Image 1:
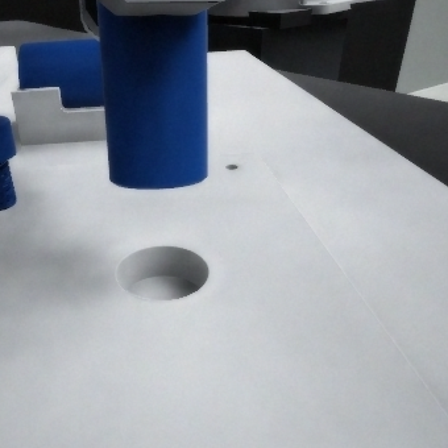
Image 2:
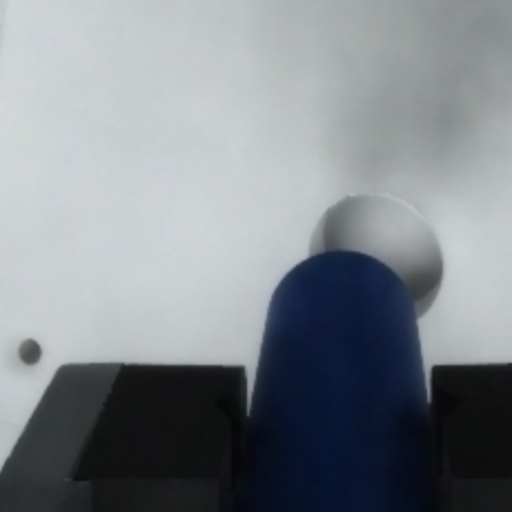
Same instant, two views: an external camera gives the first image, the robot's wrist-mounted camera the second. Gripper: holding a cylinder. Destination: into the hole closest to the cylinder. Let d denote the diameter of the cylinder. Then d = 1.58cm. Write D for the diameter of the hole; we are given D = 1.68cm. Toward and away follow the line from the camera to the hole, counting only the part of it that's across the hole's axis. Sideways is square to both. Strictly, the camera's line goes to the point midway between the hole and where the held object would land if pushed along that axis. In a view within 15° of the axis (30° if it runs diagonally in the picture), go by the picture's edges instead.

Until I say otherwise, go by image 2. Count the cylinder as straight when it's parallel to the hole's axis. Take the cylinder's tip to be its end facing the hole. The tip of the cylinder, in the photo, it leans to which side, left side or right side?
left

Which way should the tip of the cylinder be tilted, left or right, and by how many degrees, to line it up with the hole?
Right, 12 degrees
